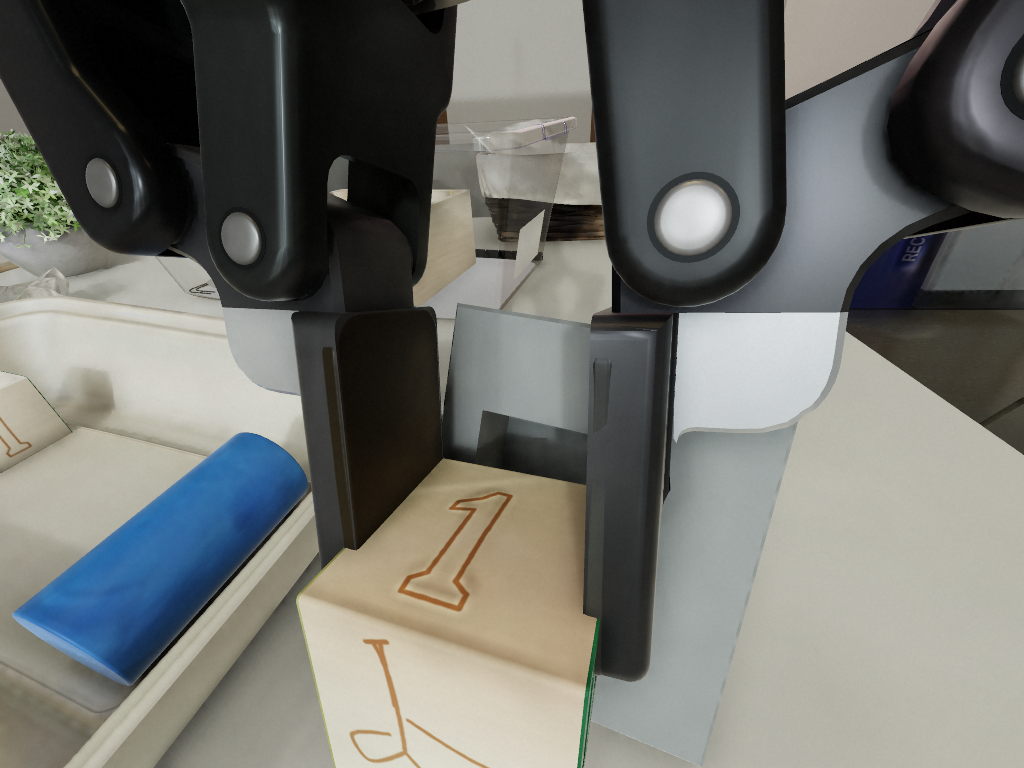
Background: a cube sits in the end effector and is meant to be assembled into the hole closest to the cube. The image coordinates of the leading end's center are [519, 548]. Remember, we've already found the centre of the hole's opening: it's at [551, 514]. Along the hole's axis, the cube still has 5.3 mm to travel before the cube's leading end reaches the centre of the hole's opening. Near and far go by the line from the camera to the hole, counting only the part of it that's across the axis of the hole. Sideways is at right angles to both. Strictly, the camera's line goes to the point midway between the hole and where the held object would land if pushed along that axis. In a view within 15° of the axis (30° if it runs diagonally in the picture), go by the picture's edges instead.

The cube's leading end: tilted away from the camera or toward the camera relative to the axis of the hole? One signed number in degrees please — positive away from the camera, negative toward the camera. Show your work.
Leading end at [519, 548]
20 mm back along its center line: [471, 657]
If it were straight, that would be at [472, 626]
The difference has a component of 29.2 px away from the camera
At about 6.77 px/mm, that's 29.2 / 6.77 = 4.3 mm
Its tail end leans asin(4.3 / 20) = 12° that way, so its leading end points toward the camera
Final answer: -12
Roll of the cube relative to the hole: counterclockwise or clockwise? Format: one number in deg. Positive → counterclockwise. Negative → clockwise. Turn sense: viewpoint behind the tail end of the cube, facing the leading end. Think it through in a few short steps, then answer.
Across its leading end, its midline runs from [438, 528] to [610, 570]
Matched to the hole, that would run from [438, 523] to [609, 575]
So it's rolled about 4° counterclockwise
Final answer: 4
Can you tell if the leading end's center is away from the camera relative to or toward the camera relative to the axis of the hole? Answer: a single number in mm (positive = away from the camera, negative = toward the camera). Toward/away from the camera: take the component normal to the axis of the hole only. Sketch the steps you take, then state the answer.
Leading end at [519, 548], hole at [551, 514]
Gap along the axis ≈ 5.3 mm
Pushed straight in, it lands at [527, 533]
Its miss has a component of 29.4 px away from the camera
Scale that way ≈ 5.17 px/mm
Offset = 29.4 / 5.17 = 5.7 mm
Final answer: 5.7
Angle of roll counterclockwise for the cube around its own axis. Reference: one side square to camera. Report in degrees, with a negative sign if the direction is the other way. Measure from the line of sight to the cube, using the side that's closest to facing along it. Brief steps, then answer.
Across its leading end, its midline runs from [438, 528] to [610, 570]
Square to the camera, that would run from [440, 508] to [603, 590]
So it's rolled about 17° counterclockwise
Final answer: 17
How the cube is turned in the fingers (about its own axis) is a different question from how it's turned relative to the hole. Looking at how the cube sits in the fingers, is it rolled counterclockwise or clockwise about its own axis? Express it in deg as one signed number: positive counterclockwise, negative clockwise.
-3
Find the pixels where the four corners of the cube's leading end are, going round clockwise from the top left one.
[433, 454], [620, 489], [602, 638], [442, 592]
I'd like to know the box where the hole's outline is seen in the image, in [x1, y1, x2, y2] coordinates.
[459, 409, 662, 623]
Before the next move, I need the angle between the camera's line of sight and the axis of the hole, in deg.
26
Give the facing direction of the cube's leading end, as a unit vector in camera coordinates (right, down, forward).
[0.31, -0.34, 0.89]
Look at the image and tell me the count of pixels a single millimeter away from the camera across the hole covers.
5.3
